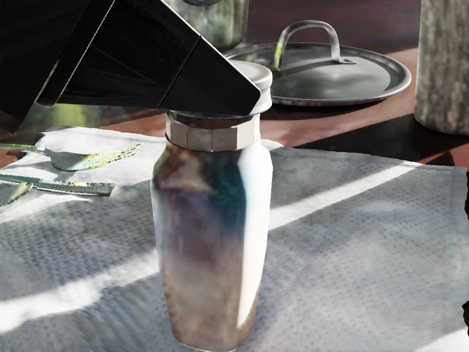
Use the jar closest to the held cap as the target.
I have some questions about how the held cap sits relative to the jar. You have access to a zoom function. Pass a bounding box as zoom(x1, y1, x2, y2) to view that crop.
zoom(150, 20, 330, 200)
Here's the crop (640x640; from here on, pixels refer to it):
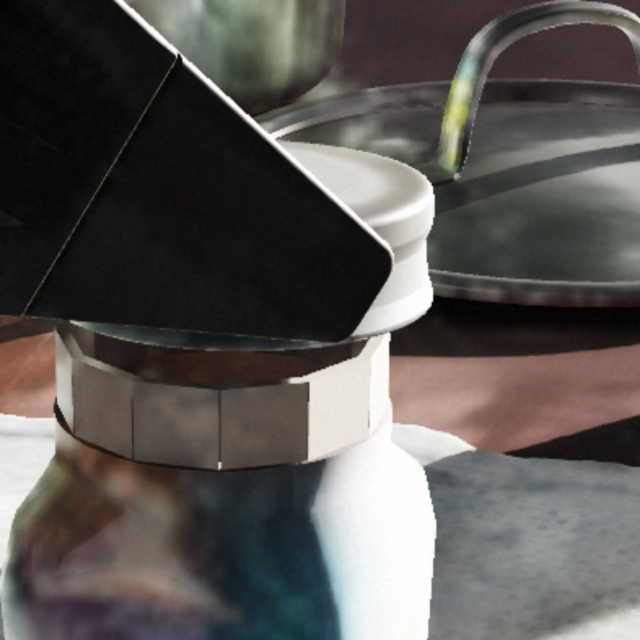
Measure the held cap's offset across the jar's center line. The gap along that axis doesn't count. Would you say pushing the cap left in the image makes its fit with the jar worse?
No
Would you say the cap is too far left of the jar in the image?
No
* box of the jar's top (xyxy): [55, 274, 386, 388]
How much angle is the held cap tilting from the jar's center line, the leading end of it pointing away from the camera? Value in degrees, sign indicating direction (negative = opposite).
-4
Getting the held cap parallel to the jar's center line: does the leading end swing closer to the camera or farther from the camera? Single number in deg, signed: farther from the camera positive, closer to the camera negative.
+4
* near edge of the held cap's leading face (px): (241, 352)
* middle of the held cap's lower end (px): (240, 296)
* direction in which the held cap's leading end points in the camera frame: [-0.01, 0.93, 0.37]
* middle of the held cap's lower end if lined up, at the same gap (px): (222, 310)
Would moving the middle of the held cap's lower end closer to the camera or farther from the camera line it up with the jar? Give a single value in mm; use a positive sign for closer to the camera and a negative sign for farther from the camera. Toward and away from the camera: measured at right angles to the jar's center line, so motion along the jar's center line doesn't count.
+4.6
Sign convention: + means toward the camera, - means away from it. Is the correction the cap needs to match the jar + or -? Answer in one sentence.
The correction is +.
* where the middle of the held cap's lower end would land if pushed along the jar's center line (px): (240, 313)
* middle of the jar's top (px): (222, 327)
